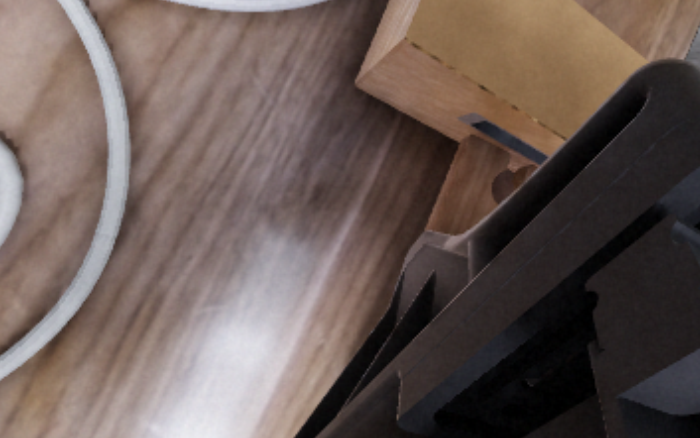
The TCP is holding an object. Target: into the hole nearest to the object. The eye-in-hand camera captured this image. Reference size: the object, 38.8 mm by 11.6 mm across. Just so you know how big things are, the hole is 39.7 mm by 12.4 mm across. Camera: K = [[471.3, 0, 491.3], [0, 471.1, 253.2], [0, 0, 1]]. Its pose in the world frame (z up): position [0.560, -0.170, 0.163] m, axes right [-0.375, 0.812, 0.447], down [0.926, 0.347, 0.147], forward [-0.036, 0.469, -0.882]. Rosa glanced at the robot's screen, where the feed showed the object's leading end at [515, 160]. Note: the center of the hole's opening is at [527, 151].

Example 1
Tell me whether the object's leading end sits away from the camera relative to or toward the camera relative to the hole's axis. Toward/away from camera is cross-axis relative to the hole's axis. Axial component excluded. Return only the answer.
away
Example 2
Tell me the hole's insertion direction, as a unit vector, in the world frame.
[-1.00, 0.00, 0.00]
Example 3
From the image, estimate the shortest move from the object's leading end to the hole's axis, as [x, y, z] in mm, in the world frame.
[0.0, -1.7, 9.0]
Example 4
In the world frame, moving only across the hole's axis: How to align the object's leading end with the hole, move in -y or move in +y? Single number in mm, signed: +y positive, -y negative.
-1.7
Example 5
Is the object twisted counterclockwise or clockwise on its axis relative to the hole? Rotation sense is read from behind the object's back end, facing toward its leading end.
counterclockwise
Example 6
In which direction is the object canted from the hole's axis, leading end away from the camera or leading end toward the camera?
away
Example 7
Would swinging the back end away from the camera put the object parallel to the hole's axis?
yes
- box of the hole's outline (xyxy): [469, 120, 582, 176]
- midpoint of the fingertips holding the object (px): [470, 263]
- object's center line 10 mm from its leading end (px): [505, 186]
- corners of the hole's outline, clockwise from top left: [469, 124], [486, 120], [582, 176], [561, 176]
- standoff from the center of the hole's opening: 2.1 mm
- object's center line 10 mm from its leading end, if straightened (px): [504, 186]
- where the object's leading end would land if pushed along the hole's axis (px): [517, 154]
